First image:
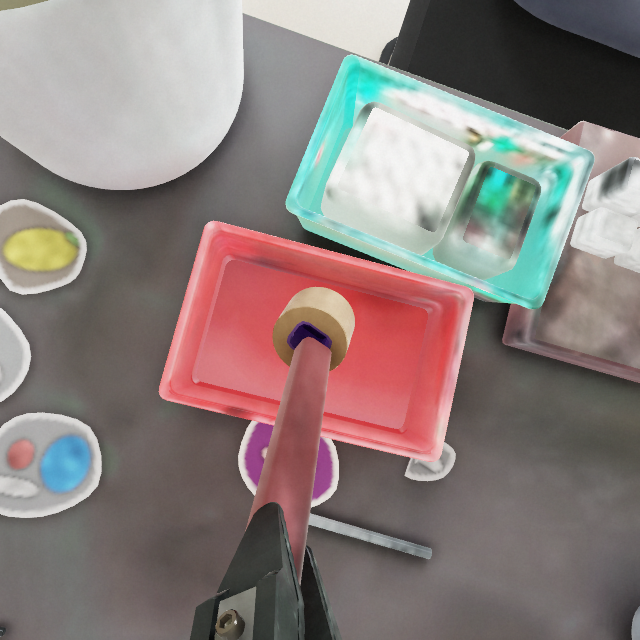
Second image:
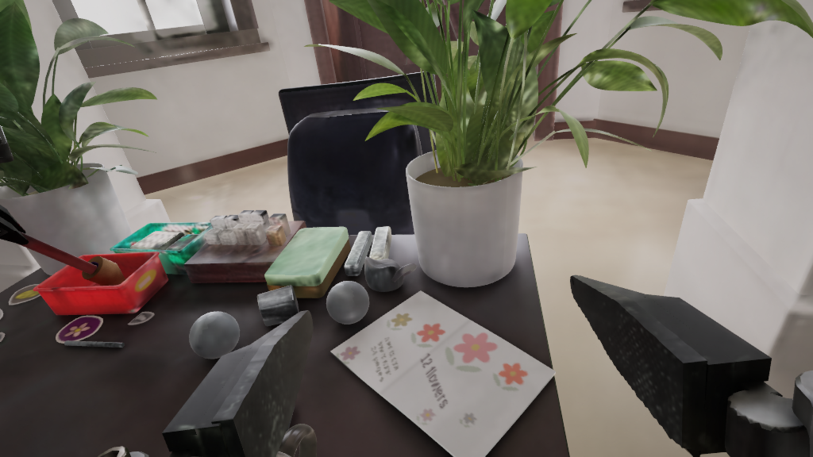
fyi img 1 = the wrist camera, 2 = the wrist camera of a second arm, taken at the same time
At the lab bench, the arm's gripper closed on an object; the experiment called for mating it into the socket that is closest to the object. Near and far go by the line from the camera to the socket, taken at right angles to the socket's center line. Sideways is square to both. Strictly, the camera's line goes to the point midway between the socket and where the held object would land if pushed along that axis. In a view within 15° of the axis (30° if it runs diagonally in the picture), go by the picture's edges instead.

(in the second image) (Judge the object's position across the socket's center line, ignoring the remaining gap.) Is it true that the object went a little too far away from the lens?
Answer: No
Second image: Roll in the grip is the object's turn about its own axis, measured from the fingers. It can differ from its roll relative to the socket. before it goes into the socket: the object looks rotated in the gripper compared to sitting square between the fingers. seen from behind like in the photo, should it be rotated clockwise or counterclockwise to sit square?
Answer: clockwise
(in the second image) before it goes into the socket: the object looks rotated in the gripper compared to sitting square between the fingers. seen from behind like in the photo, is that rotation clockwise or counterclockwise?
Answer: counterclockwise
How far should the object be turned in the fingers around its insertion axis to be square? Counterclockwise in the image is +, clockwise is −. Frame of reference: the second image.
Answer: -28.2°
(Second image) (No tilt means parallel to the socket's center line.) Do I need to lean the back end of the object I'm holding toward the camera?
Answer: No.
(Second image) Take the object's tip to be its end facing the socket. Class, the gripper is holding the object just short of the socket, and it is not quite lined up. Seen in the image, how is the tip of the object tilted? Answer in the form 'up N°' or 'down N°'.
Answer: down 2.0°
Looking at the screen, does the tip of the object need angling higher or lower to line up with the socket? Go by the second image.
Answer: Higher
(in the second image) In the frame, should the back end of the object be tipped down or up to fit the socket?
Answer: down
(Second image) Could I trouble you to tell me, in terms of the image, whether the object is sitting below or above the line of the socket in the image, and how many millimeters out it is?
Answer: Below, 2 mm
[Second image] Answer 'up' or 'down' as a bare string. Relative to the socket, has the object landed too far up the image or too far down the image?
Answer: down
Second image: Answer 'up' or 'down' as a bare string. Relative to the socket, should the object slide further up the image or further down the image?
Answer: up
